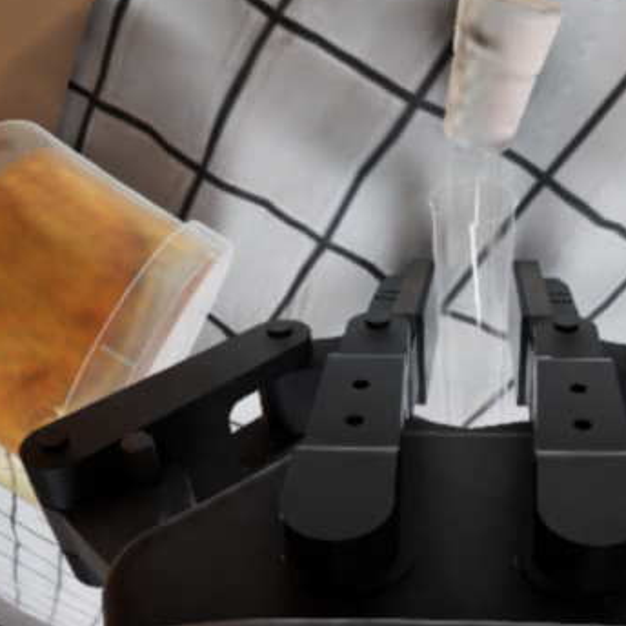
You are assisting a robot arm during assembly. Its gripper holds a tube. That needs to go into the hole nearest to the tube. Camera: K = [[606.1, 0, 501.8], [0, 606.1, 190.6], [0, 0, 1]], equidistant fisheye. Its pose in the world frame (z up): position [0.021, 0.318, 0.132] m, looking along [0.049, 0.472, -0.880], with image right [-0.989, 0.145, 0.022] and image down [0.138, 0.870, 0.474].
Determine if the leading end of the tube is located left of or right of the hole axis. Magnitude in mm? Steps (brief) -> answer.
Leading end at (474, 148), hole at (476, 138)
Gap along the axis ≈ 3.7 mm
Pushed straight in, it lands at (477, 133)
Its miss has a component of 0.0 px right
Scale that way ≈ 4.59 px/mm
Offset = 0.0 / 4.59 = 0.0 mm
=> 0.0 mm
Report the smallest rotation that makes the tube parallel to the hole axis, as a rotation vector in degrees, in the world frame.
[0, 0, -13]
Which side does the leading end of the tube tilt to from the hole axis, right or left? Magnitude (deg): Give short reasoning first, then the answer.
Leading end at (474, 148)
50 mm back along its center line: (474, 324)
If it were straight, that would be at (432, 319)
The difference has a component of 41.5 px right
At about 3.8 px/mm, that's 41.5 / 3.8 = 10.9 mm
Its back end leans asin(10.9 / 50) = 13° that way, so its leading end points left
=> left, 13°
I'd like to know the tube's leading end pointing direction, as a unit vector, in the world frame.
[-0.17, -0.99, -0.02]
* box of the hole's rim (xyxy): [446, 125, 506, 151]
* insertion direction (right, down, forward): [0.24, -0.87, -0.44]
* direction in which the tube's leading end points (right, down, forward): [0.02, -0.89, -0.45]
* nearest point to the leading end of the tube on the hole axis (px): (472, 153)
